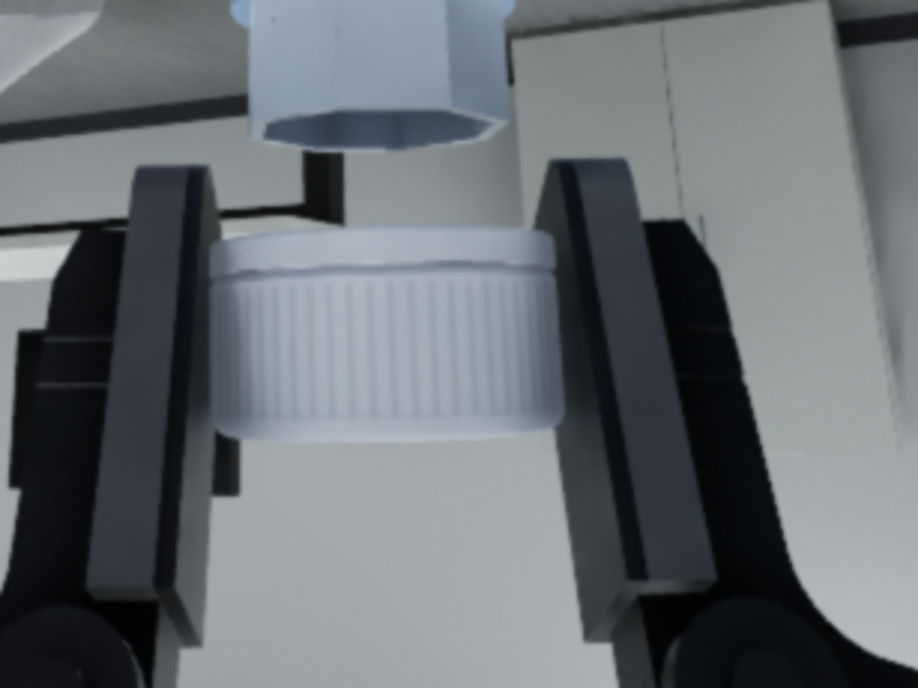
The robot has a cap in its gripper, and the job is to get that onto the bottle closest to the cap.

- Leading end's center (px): [380, 242]
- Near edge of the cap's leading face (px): [379, 224]
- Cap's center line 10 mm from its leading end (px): [384, 351]
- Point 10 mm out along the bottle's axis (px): [379, 230]
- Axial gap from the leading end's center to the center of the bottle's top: 11.4 mm
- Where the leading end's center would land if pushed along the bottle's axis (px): [376, 124]

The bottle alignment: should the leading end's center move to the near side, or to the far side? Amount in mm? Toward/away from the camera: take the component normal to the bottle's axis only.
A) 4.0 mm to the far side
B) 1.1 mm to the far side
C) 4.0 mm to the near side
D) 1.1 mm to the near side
A

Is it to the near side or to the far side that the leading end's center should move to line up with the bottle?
Far side

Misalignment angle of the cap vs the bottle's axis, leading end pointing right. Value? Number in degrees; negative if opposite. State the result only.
0
